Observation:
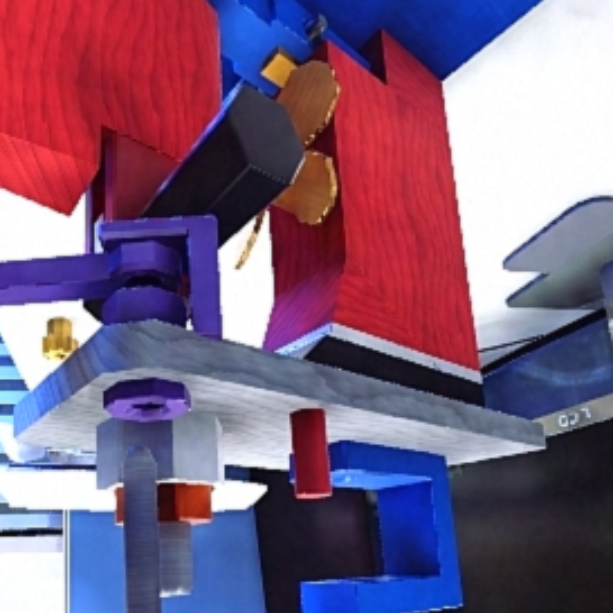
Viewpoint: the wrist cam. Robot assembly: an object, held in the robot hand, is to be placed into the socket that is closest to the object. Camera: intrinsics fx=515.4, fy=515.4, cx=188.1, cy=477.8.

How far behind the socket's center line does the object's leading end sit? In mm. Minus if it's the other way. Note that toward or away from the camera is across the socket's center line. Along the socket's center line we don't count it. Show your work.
Leading end at (138, 446), socket at (147, 410)
Gap along the axis ≈ 9.3 mm
Pushed straight in, it lands at (137, 404)
Its miss has a component of 6.3 px toward the viewer
Scale that way ≈ 1.37 px/mm
Offset = 6.3 / 1.37 = 4.6 mm
Answer: -4.6

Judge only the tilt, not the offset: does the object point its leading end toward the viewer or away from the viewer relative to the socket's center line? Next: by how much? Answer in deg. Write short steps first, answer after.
If it were straight, the object would be seen about 77° from end-on
It's seen about 78° from end-on
Its tail end leans 78 - 77 = 1° away from the viewer, so its leading end points toward the viewer
Answer: Toward, 1°
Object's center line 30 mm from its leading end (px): (143, 593)
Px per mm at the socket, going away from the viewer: 1.3
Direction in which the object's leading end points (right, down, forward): [-0.05, -0.99, 0.15]
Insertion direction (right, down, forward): [-0.04, -0.99, 0.16]
